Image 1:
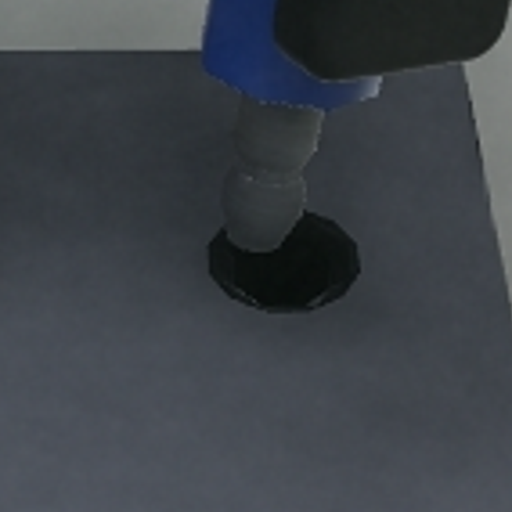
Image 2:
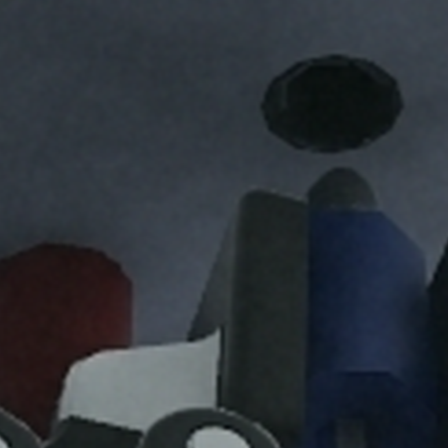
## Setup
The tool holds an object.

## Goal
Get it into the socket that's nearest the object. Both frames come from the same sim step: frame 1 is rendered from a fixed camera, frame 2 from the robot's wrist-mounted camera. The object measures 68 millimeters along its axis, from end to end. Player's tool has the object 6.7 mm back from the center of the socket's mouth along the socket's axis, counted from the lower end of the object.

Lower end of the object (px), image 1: (252, 241)
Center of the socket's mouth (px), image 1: (283, 259)
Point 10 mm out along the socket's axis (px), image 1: (287, 183)
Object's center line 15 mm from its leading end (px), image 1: (281, 99)
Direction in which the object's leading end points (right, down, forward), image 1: [-0.17, 0.88, 0.45]
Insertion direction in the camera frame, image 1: [-0.01, 0.75, 0.67]
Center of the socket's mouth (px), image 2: (332, 105)
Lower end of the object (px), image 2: (341, 186)
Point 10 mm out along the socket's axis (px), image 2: (337, 172)
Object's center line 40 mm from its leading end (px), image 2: (346, 405)
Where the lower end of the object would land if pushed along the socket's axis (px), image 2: (337, 141)
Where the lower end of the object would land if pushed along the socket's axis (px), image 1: (250, 292)

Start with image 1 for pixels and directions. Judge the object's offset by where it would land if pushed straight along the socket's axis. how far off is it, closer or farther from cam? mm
closer, 4.9 mm

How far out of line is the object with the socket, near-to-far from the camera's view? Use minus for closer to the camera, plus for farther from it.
-4.9 mm

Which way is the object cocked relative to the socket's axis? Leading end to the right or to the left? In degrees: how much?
Left, 8.0 degrees

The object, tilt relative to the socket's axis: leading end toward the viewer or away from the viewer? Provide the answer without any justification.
Toward

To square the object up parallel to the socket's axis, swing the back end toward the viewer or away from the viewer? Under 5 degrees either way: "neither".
Toward

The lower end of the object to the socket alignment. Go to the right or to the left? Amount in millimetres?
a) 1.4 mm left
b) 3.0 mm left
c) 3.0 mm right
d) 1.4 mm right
c

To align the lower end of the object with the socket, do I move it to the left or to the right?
Right

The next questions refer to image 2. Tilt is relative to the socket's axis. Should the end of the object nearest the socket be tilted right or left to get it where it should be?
left

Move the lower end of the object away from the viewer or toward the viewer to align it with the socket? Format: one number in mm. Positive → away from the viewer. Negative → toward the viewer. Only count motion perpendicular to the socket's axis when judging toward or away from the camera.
-5.8

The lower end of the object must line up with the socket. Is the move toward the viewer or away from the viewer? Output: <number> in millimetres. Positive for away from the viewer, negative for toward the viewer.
-5.8
